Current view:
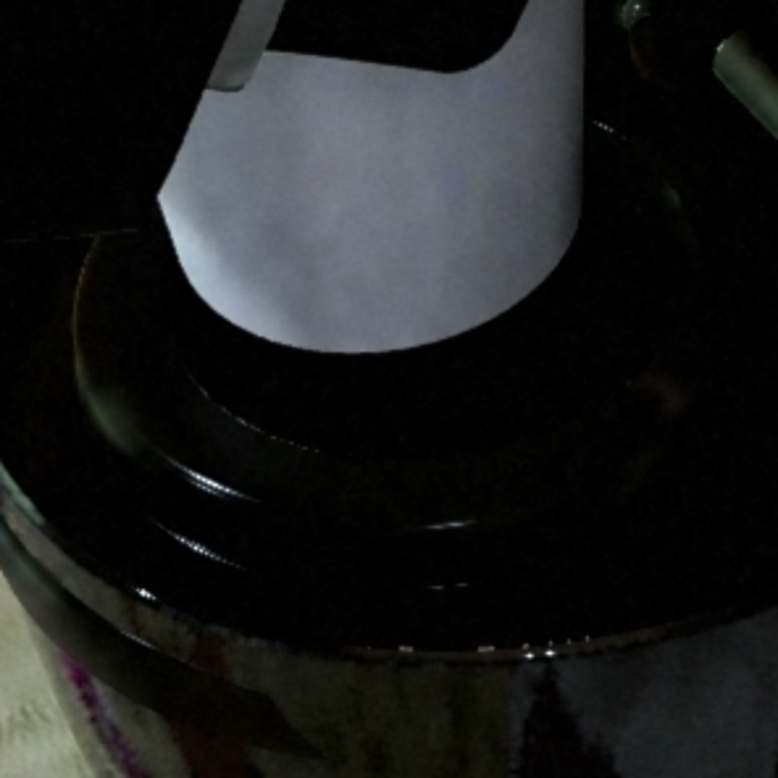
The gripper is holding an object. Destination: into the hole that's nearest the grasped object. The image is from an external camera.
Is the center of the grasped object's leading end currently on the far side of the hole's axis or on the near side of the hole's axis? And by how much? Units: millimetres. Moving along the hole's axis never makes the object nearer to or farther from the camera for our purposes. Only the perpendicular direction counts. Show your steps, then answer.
Leading end at (378, 210), hole at (428, 271)
Gap along the axis ≈ 6.5 mm
Pushed straight in, it lands at (387, 264)
Its miss has a component of 13.2 px to the far side
Scale that way ≈ 7.63 px/mm
Offset = 13.2 / 7.63 = 1.7 mm
=> 1.7 mm to the far side

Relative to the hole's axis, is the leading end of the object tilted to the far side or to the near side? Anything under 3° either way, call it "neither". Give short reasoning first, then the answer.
If it were straight, the object would be seen about 48° from end-on
It's seen about 48° from end-on
Its tail end leans 48 - 48 = 0°
=> neither

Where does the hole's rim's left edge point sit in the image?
(165, 312)

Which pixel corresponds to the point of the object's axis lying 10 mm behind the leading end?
(364, 126)

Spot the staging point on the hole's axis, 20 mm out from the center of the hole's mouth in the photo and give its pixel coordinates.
(402, 102)

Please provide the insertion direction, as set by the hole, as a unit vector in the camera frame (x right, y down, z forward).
[0.12, 0.77, 0.63]

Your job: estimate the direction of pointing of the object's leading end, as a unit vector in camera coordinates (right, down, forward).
[0.12, 0.76, 0.64]

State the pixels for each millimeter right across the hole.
11.3
